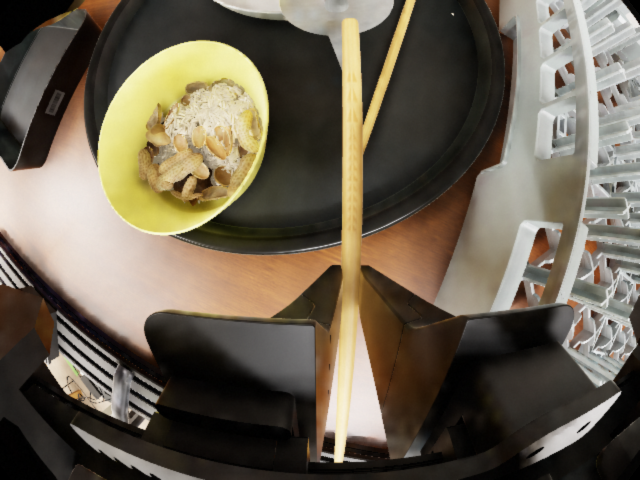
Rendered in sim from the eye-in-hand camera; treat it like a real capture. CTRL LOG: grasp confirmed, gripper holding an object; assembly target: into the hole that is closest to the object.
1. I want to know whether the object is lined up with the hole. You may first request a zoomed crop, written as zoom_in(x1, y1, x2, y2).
zoom_in(300, 0, 400, 100)
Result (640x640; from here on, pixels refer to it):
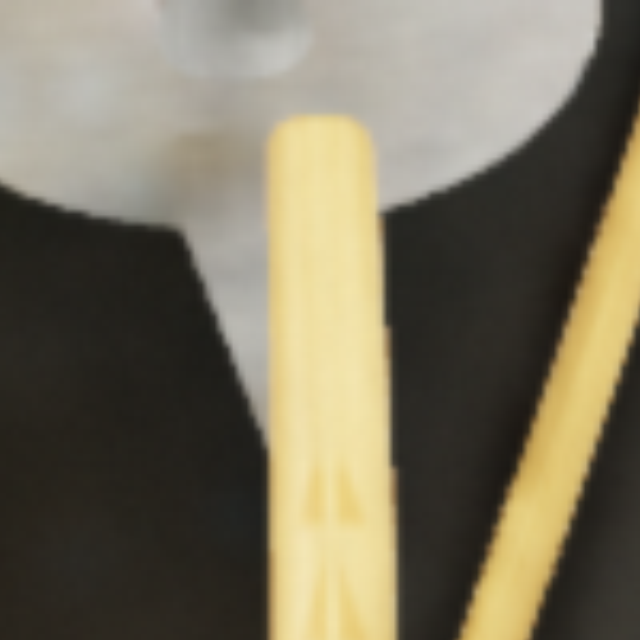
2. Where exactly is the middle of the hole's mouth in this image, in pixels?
[233, 33]
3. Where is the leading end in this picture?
[319, 135]
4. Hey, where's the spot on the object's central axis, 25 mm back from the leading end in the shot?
[330, 455]
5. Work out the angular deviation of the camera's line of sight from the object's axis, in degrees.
54°
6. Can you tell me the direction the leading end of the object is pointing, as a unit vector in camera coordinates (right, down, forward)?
[0.00, -0.98, -0.18]
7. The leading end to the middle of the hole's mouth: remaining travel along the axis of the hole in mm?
10.4 mm
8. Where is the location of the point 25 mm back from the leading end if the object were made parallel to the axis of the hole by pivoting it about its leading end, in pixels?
[342, 438]
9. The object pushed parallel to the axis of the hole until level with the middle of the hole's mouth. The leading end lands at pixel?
[310, 31]
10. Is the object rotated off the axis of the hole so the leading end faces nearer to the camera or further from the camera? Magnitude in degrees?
nearer, 5°
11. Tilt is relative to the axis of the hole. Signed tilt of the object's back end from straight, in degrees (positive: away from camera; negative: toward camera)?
+5°
